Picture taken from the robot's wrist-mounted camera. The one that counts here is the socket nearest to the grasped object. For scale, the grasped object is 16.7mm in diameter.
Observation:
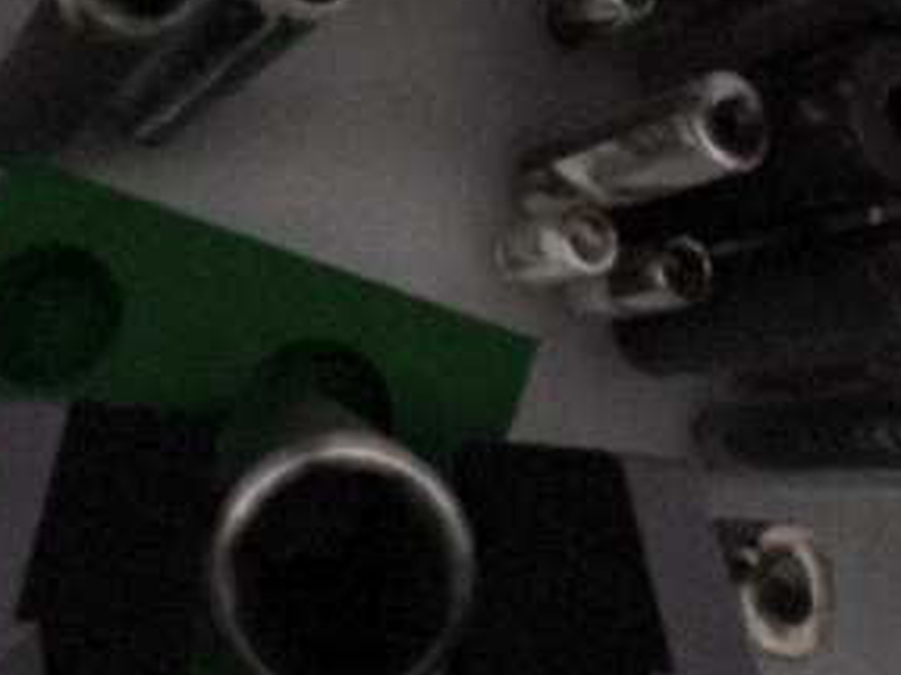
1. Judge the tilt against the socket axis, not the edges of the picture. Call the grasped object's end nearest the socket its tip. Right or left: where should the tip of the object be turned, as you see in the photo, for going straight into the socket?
right

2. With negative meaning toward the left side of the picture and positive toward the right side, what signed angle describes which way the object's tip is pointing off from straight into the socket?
-7°

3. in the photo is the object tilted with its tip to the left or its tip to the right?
left

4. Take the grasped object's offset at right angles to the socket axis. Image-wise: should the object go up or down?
Up

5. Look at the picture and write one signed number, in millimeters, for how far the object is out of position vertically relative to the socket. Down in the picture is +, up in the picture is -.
+5.6 mm

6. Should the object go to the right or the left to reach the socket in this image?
The right

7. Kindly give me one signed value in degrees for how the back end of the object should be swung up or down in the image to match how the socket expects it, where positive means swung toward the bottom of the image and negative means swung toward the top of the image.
-15°
